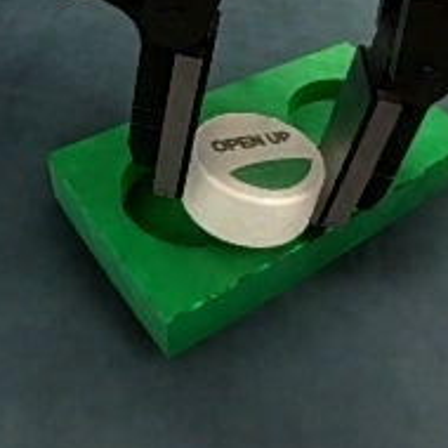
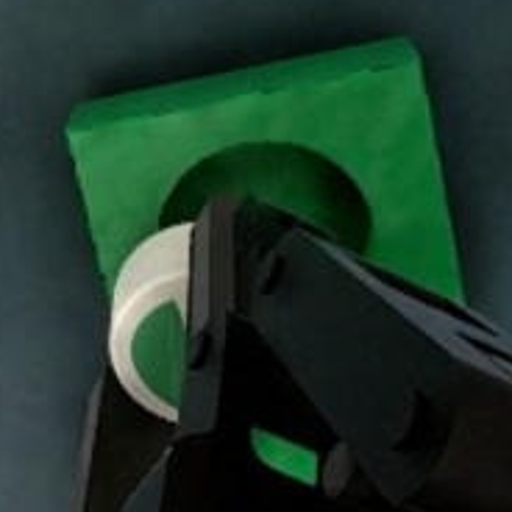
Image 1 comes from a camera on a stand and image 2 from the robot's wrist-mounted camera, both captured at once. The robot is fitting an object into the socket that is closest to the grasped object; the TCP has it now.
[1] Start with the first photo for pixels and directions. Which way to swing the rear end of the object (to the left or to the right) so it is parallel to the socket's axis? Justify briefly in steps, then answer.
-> Leading end at (246, 197)
10 mm back along its center line: (255, 166)
If it were straight, that would be at (250, 167)
The difference has a component of 5.9 px to the right
At about 4.42 px/mm, that's 5.9 / 4.42 = 1.3 mm
Its rear end leans asin(1.3 / 10) = 7° that way, so its leading end points to the left
=> left

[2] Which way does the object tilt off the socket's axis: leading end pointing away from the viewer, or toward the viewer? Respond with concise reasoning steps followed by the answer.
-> Leading end at (246, 197)
10 mm back along its center line: (255, 166)
If it were straight, that would be at (250, 167)
The difference has a component of 1.9 px away from the viewer
At about 3.06 px/mm, that's 1.9 / 3.06 = 0.6 mm
Its rear end leans asin(0.6 / 10) = 3° that way, so its leading end points toward the viewer
=> toward

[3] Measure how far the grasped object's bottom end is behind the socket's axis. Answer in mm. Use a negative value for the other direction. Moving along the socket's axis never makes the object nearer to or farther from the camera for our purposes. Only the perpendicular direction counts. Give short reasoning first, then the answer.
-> The first photo: leading end at (246, 197), socket at (194, 187)
The second photo: leading end at (208, 301), socket at (265, 244)
Let g be the gap along the axis, d the offset away from the first photo's camera, and s the offset to the right in the first photo
s ≈ 12.6 mm
In the first photo it looks -1.9 mm out along the axis: 0.69 g + 0.72 d - 0.04 s = -1.9
In the second photo it looks -10.3 mm across the axis (right is positive): 0.86 d - 0.51 s = -10.3
Solving: g = 2.7 mm, d = -4.5 mm
=> -4.5

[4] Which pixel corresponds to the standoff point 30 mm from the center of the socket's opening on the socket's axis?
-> (198, 89)

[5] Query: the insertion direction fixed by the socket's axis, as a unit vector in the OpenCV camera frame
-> [-0.13, 0.75, 0.65]

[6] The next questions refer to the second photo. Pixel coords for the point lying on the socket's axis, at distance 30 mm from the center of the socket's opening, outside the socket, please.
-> (271, 329)

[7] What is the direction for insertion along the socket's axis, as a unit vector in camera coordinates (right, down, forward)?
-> [0.06, -0.27, 0.96]

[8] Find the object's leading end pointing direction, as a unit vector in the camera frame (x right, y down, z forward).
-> [0.06, -0.41, 0.91]

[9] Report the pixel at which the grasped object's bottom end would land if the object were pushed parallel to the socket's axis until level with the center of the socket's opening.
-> (208, 294)

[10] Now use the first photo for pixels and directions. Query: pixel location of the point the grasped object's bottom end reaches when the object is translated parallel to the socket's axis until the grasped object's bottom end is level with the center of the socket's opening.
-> (245, 205)
